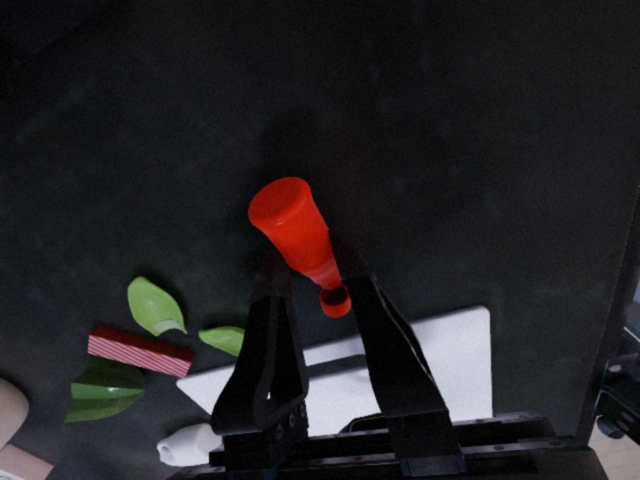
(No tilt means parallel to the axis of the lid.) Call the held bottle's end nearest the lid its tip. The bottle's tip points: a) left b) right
b
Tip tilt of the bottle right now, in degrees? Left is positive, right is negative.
-13.9°
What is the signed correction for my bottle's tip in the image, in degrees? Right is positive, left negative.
-13.9°
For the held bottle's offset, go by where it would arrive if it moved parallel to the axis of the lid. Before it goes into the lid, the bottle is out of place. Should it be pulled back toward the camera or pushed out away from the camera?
Pulled back
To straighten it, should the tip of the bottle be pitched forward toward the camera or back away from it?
The tip should be pitched forward toward the camera.
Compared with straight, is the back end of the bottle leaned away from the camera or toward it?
Toward the camera
